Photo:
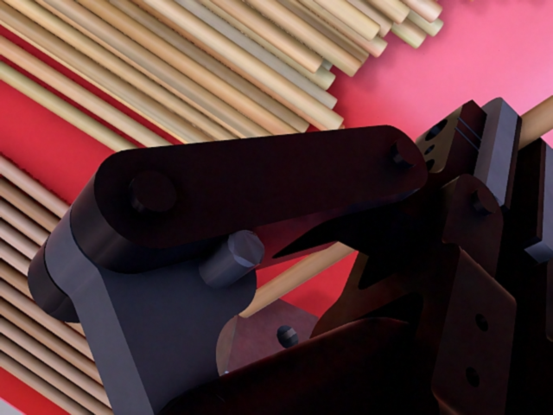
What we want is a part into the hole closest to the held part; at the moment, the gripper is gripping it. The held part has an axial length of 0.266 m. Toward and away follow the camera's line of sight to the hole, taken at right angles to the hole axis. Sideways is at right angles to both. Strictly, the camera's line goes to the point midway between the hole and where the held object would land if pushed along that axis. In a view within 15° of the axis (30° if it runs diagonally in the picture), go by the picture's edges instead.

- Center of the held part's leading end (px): (242, 309)
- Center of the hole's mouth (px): (287, 337)
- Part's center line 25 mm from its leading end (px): (281, 285)
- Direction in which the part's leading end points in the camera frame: [-0.57, 0.46, 0.68]
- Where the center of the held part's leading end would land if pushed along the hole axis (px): (239, 312)
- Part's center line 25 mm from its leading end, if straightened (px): (278, 279)
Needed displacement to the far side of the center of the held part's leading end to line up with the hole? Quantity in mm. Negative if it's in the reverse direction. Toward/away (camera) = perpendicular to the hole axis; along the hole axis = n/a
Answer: 12.0
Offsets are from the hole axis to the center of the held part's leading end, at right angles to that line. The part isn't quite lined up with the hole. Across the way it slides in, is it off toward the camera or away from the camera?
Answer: toward
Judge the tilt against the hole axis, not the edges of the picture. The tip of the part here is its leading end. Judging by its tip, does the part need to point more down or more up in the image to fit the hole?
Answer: down
